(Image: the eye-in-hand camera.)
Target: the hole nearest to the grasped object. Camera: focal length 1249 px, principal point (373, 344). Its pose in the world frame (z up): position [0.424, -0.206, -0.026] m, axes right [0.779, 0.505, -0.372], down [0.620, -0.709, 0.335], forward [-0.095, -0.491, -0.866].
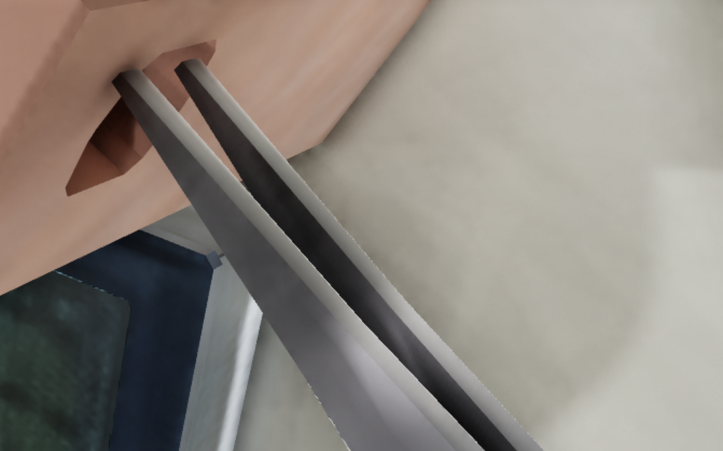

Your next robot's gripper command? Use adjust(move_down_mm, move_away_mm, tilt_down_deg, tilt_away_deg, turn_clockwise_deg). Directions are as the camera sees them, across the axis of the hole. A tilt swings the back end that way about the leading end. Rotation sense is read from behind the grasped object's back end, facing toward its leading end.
adjust(2.6, 5.0, -10, -1, 0)
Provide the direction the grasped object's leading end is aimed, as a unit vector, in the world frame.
[-0.96, 0.26, -0.06]
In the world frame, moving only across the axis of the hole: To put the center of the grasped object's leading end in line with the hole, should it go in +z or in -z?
-z
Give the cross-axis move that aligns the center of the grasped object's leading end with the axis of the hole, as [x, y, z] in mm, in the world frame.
[-0.5, -4.7, -3.1]
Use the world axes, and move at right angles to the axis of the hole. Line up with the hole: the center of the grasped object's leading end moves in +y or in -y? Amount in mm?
-y, 4.7 mm
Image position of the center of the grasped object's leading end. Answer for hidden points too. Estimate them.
(157, 69)
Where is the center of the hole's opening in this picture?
(141, 118)
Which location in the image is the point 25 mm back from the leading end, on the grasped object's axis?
(430, 438)
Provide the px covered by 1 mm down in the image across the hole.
17.1
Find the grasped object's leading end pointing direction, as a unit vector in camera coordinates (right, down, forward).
[-0.59, -0.80, 0.02]
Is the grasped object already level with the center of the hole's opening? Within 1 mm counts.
Yes
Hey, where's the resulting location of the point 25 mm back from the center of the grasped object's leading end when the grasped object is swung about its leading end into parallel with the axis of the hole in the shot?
(491, 385)
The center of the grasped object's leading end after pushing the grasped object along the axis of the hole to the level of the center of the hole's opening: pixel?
(153, 65)
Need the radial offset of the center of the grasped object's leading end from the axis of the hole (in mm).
5.6 mm
